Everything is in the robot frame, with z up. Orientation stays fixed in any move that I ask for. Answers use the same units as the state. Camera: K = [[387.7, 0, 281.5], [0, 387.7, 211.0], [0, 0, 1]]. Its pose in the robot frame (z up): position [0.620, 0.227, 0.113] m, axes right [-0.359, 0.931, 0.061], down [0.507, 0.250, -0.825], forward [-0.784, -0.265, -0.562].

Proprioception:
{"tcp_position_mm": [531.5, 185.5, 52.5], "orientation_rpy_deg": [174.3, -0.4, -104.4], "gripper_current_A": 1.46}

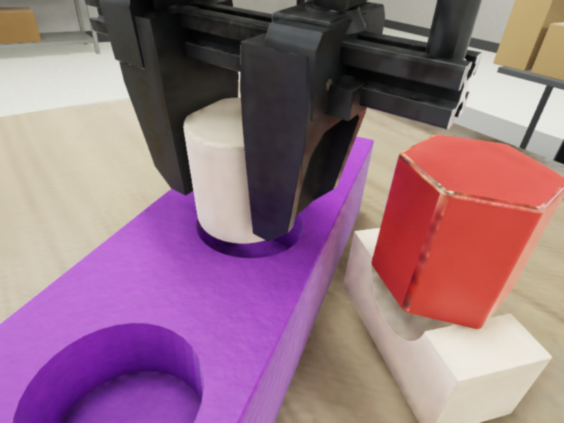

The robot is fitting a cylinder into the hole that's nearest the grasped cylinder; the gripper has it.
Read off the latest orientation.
[174.3, -0.4, -104.4]
